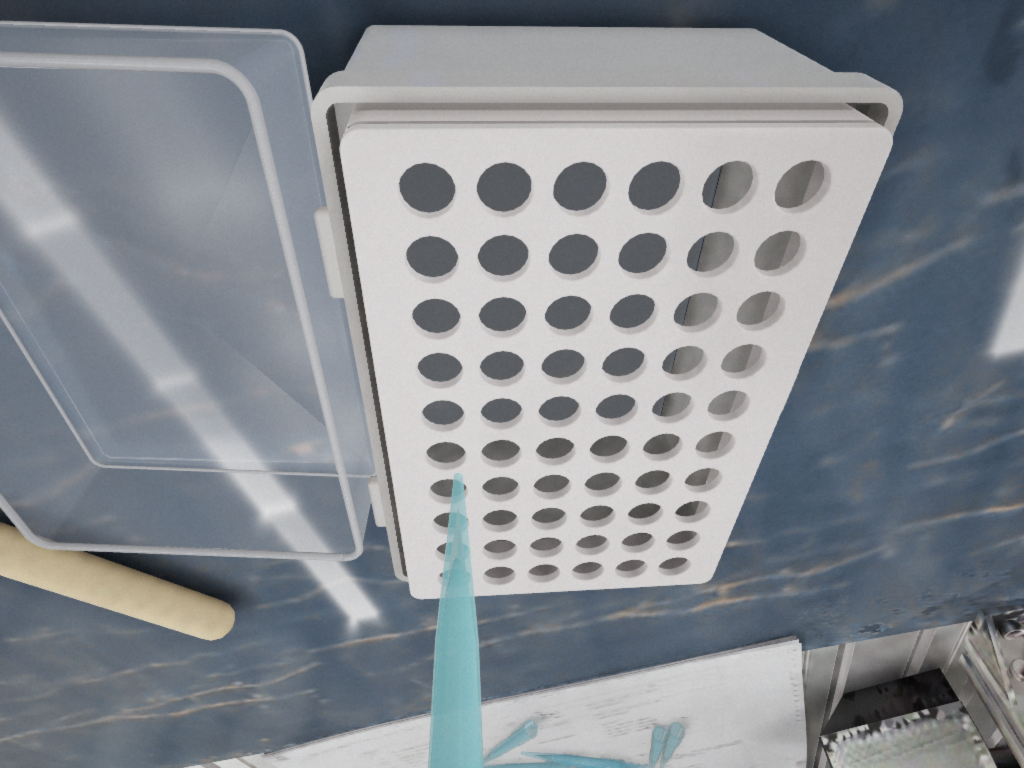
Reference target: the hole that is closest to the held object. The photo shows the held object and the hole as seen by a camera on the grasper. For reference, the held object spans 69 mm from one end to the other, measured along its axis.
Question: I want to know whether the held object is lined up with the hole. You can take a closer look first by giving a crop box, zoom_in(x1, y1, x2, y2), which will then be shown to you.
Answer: zoom_in(350, 410, 580, 640)
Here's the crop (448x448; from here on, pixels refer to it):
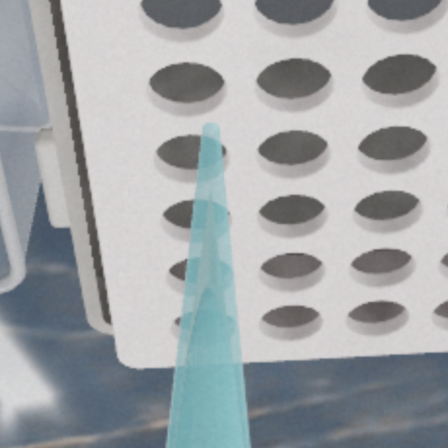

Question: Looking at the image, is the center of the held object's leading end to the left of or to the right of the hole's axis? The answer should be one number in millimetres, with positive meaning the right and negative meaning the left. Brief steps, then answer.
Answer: Leading end at (211, 127), hole at (186, 91)
Gap along the axis ≈ 6.6 mm
Pushed straight in, it lands at (210, 76)
Its miss has a component of 23.8 px to the right
Scale that way ≈ 10.28 px/mm
Offset = 23.8 / 10.28 = 2.3 mm
Answer: 2.3

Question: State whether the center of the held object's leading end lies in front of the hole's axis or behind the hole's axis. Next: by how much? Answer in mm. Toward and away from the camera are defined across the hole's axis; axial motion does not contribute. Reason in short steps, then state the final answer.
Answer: Leading end at (211, 127), hole at (186, 91)
Gap along the axis ≈ 6.6 mm
Pushed straight in, it lands at (210, 76)
Its miss has a component of 14.6 px toward the viewer
Scale that way ≈ 7.05 px/mm
Offset = 14.6 / 7.05 = 2.1 mm
Answer: in front, 2.1 mm

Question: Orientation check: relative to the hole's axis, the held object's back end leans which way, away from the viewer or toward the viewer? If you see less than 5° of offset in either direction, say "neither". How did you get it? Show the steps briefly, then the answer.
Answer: Leading end at (211, 127)
20 mm back along its center line: (209, 316)
If it were straight, that would be at (213, 317)
The difference has a component of 1.0 px toward the viewer
At about 7.01 px/mm, that's 1.0 / 7.01 = 0.1 mm
Its back end leans asin(0.1 / 20) = 0° that way
Answer: neither
